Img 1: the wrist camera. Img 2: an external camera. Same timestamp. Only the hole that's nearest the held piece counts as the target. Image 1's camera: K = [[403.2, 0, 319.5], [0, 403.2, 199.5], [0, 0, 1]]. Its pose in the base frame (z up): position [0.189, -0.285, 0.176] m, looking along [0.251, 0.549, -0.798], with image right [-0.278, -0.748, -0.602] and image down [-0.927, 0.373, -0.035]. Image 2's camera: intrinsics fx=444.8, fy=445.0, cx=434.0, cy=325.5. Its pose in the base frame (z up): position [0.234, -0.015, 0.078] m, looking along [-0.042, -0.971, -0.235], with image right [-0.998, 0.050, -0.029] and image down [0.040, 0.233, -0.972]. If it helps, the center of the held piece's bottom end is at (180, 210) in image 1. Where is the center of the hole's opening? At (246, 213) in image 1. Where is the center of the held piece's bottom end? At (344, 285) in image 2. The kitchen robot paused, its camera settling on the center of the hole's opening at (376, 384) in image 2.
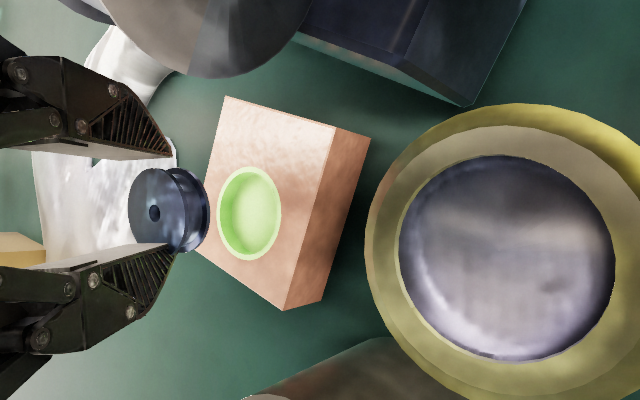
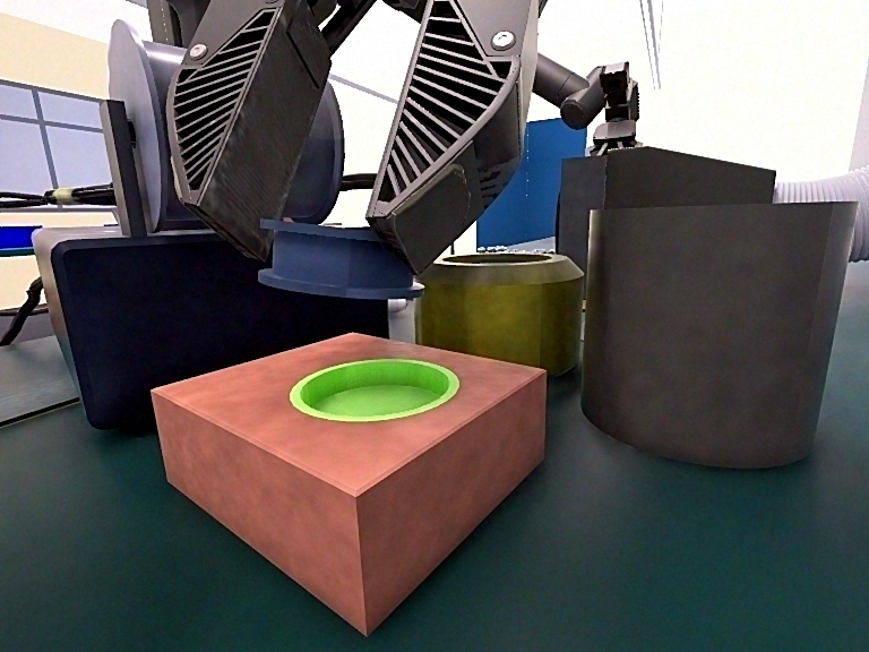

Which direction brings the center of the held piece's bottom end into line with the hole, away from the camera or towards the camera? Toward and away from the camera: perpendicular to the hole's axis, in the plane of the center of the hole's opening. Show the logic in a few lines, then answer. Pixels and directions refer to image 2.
Image 2: leading end at (344, 285), hole at (376, 384)
Image 1: leading end at (180, 210), hole at (246, 213)
Let g be the gap along the axis, d the offset away from image 2's camera, and s the offset to the right in image 2
s ≈ -6.8 mm
In image 2 it looks 25.4 mm out along the axis: 0.94 g + 0.35 d + 0.01 s = 25.4
In image 1 it looks 31.2 mm out along the axis: 0.74 g - 0.6 d - 0.32 s = 31.2
Solving: g = 30.9 mm, d = -10.3 mm
Final answer: away
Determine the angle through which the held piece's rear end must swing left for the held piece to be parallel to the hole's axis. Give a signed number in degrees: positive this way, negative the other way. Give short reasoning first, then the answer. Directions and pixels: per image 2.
Leading end at (344, 285)
10 mm back along its center line: (347, 246)
If it were straight, that would be at (341, 245)
The difference has a component of 6.0 px right
At about 4.09 px/mm, that's 6.0 / 4.09 = 1.5 mm
Its rear end leans asin(1.5 / 10) = 9° that way, so its leading end points left
Final answer: 9
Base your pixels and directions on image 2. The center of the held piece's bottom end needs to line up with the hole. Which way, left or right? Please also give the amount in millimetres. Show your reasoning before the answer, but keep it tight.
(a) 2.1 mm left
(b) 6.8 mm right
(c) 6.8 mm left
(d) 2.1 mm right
Leading end at (344, 285), hole at (376, 384)
Gap along the axis ≈ 31.1 mm
Pushed straight in, it lands at (353, 400)
Its miss has a component of 24.4 px left
Scale that way ≈ 3.59 px/mm
Offset = 24.4 / 3.59 = 6.8 mm
Final answer: b
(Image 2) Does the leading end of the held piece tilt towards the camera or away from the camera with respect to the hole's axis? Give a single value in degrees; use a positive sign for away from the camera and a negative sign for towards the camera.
-1
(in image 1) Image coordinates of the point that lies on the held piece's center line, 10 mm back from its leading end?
(162, 212)
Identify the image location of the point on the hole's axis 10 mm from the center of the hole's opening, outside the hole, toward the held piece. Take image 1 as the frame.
(231, 213)
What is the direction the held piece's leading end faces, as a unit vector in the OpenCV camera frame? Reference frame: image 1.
[0.53, -0.08, 0.85]
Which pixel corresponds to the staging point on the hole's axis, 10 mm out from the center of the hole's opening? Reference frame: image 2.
(374, 352)
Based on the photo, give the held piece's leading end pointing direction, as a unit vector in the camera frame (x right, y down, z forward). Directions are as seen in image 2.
[-0.11, 0.98, 0.19]
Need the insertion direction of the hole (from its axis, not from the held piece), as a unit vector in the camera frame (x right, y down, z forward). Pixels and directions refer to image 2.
[0.03, 0.97, 0.24]
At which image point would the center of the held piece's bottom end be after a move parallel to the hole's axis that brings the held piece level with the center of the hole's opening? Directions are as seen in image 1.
(231, 210)
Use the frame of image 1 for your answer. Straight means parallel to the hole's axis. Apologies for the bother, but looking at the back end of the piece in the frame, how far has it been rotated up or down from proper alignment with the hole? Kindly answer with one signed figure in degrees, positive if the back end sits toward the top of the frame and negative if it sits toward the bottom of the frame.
-7°
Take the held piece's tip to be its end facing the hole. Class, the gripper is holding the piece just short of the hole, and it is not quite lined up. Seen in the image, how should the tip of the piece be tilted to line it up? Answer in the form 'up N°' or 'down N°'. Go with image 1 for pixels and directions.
down 7°
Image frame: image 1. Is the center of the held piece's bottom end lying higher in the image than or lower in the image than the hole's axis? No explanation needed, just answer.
higher
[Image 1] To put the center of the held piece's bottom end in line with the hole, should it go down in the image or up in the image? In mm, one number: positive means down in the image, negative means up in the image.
1.0
